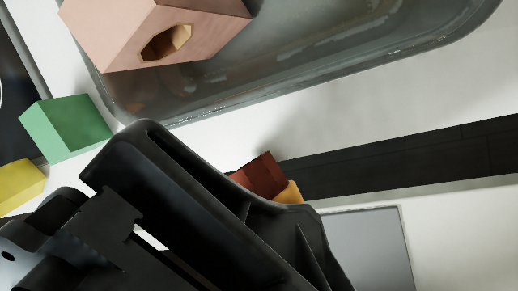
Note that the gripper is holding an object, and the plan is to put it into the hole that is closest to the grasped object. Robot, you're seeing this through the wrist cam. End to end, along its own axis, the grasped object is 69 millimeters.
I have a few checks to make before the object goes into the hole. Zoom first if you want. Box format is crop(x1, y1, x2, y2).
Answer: crop(70, 20, 310, 260)
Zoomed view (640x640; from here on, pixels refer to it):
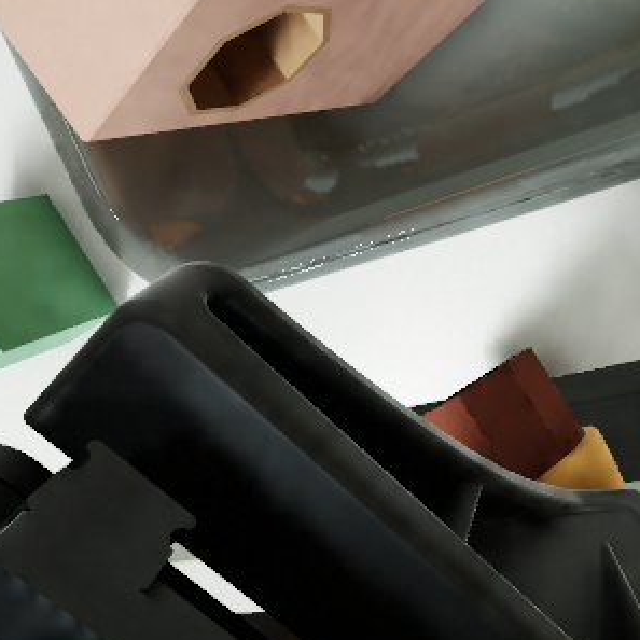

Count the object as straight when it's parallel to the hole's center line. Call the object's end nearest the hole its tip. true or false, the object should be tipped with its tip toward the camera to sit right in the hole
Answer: true

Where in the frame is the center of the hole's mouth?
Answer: (259,63)

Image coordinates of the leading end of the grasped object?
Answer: (469,383)

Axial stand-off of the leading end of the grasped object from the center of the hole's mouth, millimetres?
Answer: 81.5 mm

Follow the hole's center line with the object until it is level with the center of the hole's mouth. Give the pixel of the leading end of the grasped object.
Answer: (252,68)

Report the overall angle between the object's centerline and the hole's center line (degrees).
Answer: 7°
